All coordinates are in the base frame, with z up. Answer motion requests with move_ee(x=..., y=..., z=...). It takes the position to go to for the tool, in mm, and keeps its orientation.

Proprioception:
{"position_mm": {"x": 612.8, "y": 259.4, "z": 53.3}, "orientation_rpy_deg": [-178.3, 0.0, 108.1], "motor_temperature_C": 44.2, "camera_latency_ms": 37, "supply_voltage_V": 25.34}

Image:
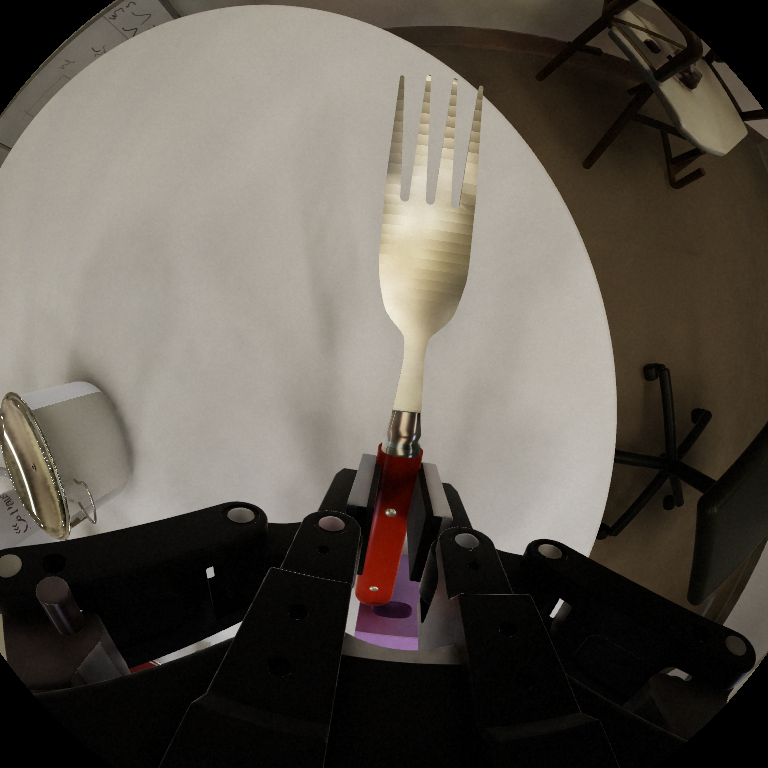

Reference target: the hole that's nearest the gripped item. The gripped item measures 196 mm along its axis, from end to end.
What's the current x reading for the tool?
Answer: 612.8 mm
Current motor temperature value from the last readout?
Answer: 44.2 C
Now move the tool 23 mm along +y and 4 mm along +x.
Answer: move_ee(x=616.8, y=282.4, z=53.3)
